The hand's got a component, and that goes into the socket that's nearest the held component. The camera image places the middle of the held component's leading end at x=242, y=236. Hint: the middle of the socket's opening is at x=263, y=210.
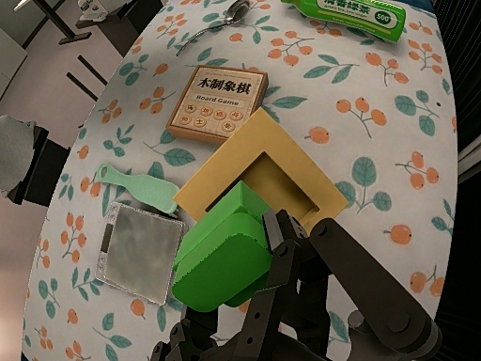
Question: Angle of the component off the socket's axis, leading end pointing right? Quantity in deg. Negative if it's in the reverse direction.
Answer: -0.1
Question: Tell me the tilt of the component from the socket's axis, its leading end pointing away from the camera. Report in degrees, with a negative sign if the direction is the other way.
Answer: -6.7
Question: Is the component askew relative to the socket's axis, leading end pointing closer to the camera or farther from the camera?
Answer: closer
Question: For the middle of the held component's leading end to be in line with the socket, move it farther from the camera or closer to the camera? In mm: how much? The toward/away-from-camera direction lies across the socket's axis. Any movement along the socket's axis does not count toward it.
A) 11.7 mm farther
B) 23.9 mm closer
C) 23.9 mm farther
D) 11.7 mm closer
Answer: D
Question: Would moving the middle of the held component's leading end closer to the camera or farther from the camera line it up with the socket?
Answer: closer
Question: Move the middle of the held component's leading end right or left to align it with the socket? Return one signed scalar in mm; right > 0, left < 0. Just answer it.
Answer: 17.7
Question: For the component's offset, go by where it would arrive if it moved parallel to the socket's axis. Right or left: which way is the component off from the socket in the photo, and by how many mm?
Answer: Left, 17.7 mm
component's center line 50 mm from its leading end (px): x=243, y=283
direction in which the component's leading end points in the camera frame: [0.00, -0.32, 0.95]
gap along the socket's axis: 20.1 mm
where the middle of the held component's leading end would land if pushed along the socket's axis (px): x=242, y=226
